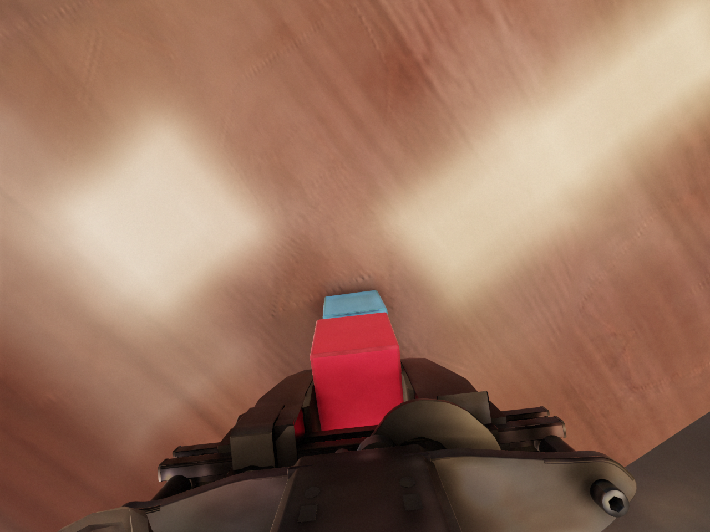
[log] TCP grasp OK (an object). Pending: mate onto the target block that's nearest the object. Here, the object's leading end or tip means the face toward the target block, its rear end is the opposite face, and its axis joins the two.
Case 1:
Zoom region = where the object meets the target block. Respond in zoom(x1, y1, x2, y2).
zoom(220, 240, 470, 490)
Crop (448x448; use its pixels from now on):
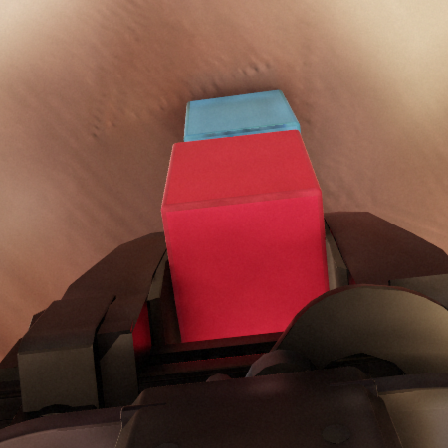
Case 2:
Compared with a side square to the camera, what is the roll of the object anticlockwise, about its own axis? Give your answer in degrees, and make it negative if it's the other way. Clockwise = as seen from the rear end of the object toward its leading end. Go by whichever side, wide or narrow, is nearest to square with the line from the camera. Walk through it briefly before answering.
Across its leading end, its midline runs from (189, 262) to (310, 249)
Square to the camera, that would run from (189, 260) to (310, 250)
So it's rolled about 2° anticlockwise
So: 2
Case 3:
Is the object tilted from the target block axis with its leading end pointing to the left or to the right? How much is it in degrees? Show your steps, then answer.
Leading end at (250, 255)
20 mm back along its center line: (254, 313)
If it were straight, that would be at (258, 312)
The difference has a component of 3.6 px to the left
At about 5.0 px/mm, that's 3.6 / 5.0 = 0.7 mm
Its rear end leans asin(0.7 / 20) = 2° that way, so its leading end points to the right
So: right, 2°
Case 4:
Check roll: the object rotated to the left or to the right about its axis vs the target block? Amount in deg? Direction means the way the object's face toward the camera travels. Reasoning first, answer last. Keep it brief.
Across its leading end, its midline runs from (189, 262) to (310, 249)
Matched to the target block, that would run from (189, 263) to (310, 248)
So it's rolled about 1° to the right
So: right, 1°
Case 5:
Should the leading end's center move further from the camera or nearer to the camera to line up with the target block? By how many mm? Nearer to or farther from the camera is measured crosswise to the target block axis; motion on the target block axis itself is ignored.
further, 3.8 mm
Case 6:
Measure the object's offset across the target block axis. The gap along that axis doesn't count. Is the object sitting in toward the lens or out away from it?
in
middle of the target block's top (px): (256, 237)
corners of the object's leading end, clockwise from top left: (172, 142), (299, 128), (320, 357), (205, 370)
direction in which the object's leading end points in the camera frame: [-0.03, -0.24, 0.97]
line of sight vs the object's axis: 33°
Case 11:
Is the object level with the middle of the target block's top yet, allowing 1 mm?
no
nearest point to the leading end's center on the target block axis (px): (261, 268)
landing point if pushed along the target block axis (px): (245, 226)
